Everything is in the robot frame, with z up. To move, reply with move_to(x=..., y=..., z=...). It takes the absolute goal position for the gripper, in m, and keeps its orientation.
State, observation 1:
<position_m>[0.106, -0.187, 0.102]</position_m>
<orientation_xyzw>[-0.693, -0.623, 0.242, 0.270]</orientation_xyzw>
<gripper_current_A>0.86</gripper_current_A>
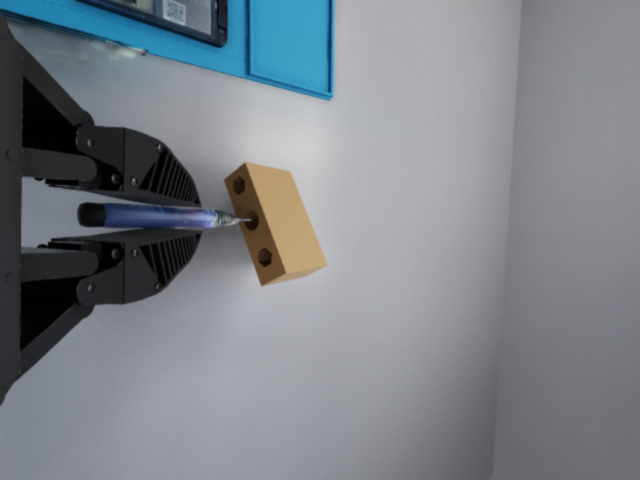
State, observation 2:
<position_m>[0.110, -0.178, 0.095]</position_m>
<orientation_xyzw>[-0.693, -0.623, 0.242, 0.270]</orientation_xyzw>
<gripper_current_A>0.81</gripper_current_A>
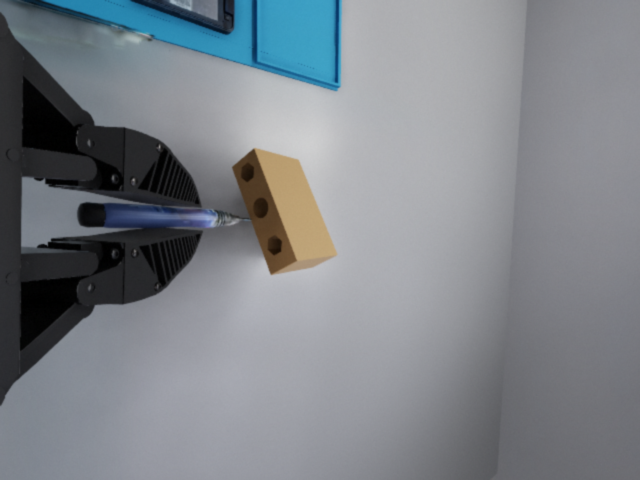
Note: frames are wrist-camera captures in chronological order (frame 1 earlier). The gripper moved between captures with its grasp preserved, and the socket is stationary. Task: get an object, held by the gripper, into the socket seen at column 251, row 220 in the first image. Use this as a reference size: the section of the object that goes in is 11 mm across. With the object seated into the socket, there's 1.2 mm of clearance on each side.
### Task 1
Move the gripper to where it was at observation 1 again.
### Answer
move_to(x=0.106, y=-0.187, z=0.102)
